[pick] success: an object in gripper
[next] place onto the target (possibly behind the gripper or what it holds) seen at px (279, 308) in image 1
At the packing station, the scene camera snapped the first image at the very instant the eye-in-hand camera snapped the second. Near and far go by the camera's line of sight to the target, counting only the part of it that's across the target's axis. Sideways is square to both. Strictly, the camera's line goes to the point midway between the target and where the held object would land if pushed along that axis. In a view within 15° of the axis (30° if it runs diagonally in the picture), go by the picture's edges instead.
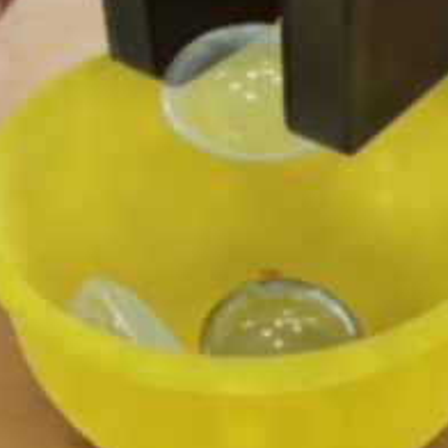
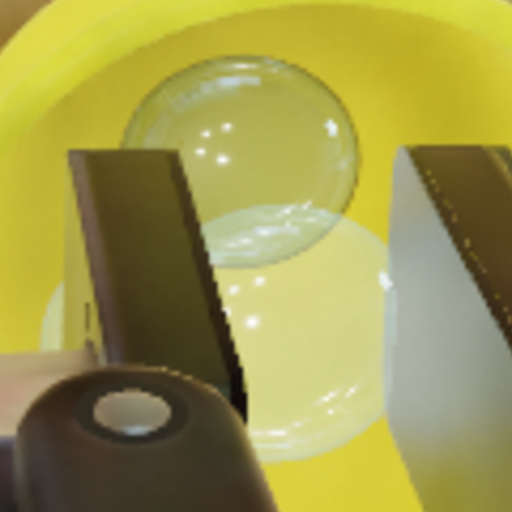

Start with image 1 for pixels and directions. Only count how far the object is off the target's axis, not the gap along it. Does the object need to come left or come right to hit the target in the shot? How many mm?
Right, 1 mm
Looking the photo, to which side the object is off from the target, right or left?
Left
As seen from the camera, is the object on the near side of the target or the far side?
far
